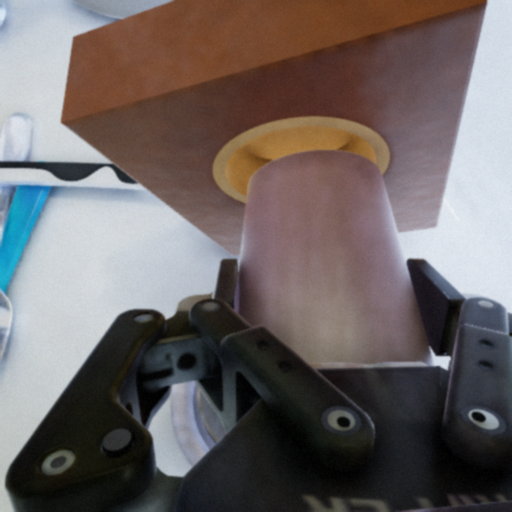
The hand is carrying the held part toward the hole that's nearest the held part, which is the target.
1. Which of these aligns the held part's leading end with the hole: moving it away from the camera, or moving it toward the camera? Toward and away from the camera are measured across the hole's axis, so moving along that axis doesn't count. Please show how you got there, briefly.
Leading end at (312, 181), hole at (299, 172)
Gap along the axis ≈ 2.8 mm
Pushed straight in, it lands at (312, 175)
Its miss has a component of 4.6 px away from the camera
Scale that way ≈ 1.16 px/mm
Offset = 4.6 / 1.16 = 4.0 mm
So: Toward
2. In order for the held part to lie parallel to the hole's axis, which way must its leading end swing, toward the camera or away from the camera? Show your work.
If it were straight, the held part would be seen about 62° from end-on
It's seen about 64° from end-on
Its back end leans 64 - 62 = 2° away from the camera, so its leading end points toward the camera
So: Away
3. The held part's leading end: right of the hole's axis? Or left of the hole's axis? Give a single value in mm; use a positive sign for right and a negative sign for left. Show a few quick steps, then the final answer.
Leading end at (312, 181), hole at (299, 172)
Gap along the axis ≈ 2.8 mm
Pushed straight in, it lands at (312, 175)
Its miss has a component of 12.6 px right
Scale that way ≈ 2.34 px/mm
Offset = 12.6 / 2.34 = 5.4 mm
So: 5.4
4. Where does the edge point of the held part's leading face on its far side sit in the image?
(314, 206)
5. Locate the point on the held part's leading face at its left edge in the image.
(248, 187)
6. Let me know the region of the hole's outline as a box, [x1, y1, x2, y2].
[225, 126, 375, 204]
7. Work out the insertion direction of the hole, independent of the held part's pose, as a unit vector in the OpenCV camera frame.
[-0.03, -0.95, 0.32]
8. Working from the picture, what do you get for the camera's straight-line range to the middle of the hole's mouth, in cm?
17.8 cm
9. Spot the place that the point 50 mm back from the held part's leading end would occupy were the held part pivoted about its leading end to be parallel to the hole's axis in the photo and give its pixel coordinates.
(322, 294)
